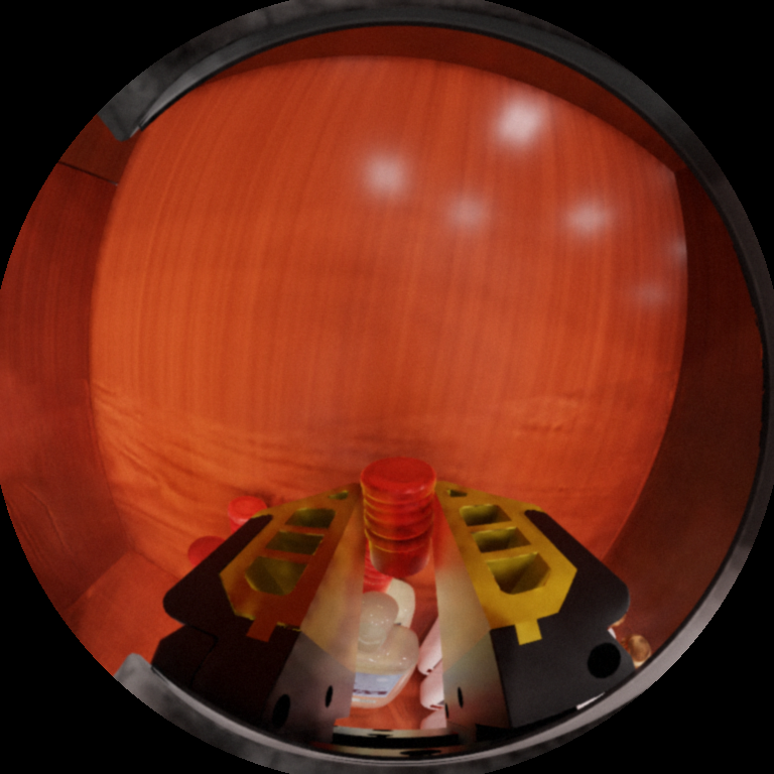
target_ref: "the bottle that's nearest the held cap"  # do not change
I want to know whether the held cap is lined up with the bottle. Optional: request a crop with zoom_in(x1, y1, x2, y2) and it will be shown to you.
zoom_in(260, 420, 510, 670)
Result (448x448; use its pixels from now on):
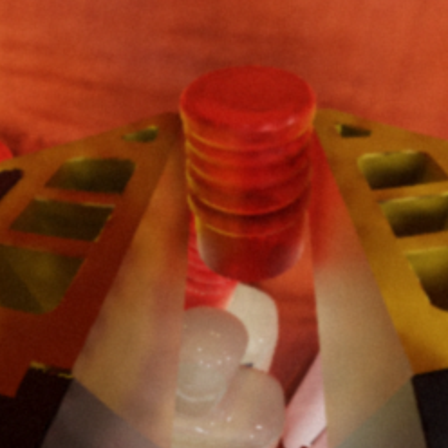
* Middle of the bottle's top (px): x=209, y=335
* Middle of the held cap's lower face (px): x=250, y=246
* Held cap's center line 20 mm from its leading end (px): x=249, y=170
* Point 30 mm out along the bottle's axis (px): x=232, y=259
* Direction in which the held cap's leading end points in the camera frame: [0.04, 0.98, 0.18]
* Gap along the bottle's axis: 31.9 mm
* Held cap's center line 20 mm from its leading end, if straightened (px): x=272, y=172
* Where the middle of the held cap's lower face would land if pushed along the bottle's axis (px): x=224, y=328

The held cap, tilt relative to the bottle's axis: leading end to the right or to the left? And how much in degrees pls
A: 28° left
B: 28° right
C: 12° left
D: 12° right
D

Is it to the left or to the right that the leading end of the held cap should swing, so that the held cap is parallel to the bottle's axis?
Left

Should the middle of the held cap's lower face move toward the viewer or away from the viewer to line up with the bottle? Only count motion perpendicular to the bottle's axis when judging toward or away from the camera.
Toward
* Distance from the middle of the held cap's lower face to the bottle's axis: 4.2 mm
